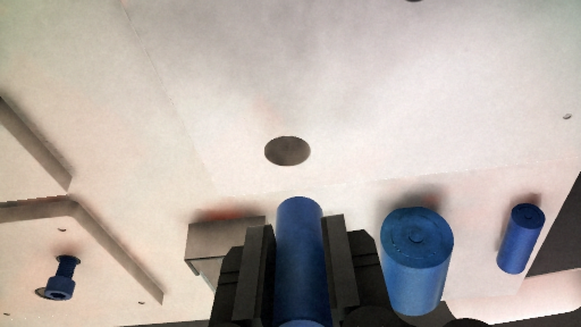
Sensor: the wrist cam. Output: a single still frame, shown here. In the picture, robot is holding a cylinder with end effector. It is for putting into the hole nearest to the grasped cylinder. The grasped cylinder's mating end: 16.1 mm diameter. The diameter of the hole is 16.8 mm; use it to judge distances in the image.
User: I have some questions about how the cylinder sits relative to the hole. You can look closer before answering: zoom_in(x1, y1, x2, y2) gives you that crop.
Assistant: zoom_in(170, 67, 430, 327)
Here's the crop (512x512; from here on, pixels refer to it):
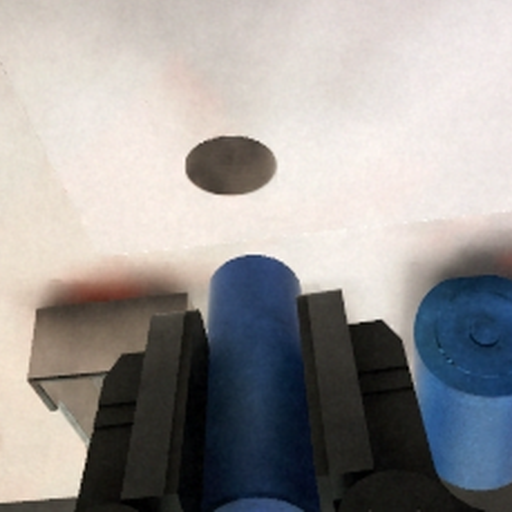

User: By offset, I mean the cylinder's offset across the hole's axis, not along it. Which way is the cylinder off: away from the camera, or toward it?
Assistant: away

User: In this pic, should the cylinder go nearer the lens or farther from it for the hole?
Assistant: Nearer

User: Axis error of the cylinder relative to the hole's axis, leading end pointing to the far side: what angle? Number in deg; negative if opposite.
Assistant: 19

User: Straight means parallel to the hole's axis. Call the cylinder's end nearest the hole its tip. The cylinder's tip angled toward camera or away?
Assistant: away

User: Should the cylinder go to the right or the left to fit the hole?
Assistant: It should go to the left.

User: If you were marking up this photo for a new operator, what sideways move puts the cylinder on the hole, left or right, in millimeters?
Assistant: Left, 3.7 mm

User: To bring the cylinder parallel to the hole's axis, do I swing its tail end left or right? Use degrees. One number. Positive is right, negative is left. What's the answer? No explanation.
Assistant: 1

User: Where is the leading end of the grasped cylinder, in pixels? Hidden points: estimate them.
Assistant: (254, 289)

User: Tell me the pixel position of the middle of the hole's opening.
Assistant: (230, 167)

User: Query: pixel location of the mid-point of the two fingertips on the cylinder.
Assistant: (258, 380)

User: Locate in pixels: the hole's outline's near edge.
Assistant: (229, 136)

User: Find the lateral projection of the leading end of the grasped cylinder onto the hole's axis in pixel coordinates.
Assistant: (232, 274)

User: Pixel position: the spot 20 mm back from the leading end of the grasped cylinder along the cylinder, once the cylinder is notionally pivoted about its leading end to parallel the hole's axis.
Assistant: (258, 397)

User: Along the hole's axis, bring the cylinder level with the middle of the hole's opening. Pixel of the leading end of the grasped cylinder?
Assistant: (251, 183)
